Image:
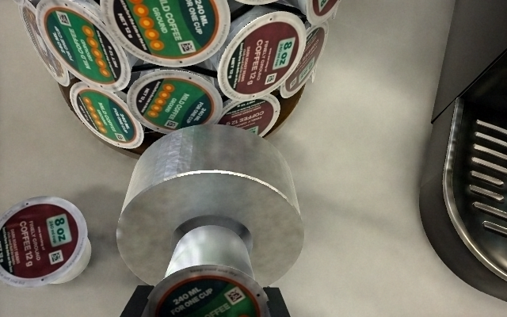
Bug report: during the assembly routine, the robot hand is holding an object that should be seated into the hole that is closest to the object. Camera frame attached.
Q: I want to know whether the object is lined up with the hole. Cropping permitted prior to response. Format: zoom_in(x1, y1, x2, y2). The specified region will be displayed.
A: zoom_in(110, 137, 290, 317)
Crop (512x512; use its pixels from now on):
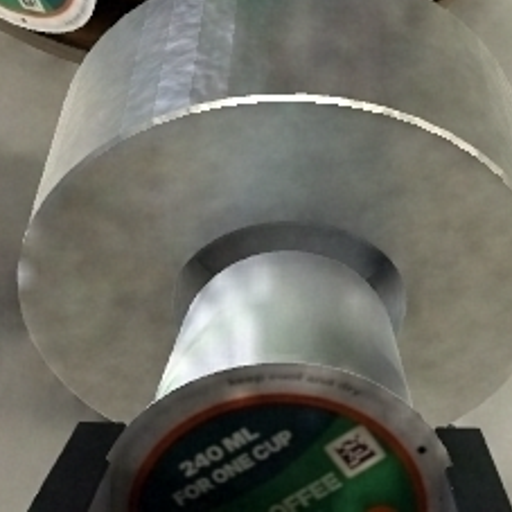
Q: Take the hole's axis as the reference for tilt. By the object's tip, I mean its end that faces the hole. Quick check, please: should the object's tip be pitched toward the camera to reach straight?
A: Yes
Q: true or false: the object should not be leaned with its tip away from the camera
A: true
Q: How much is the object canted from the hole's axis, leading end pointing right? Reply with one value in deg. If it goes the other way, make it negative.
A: 1
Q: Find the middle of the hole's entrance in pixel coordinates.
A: (290, 306)
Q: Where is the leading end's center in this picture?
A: (288, 337)
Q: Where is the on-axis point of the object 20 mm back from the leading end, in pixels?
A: (284, 408)
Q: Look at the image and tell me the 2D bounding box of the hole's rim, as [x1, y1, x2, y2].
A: [172, 221, 406, 381]
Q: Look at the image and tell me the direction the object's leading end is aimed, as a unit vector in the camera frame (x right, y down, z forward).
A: [-0.07, -0.34, 0.94]
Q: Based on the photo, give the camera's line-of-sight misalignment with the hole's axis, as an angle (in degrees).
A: 48
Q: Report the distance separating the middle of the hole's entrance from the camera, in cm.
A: 20.9 cm
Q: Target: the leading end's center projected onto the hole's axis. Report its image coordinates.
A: (289, 334)
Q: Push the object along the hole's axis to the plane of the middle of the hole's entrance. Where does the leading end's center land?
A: (289, 309)
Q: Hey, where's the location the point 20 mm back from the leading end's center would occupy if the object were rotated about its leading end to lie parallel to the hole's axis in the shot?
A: (285, 434)
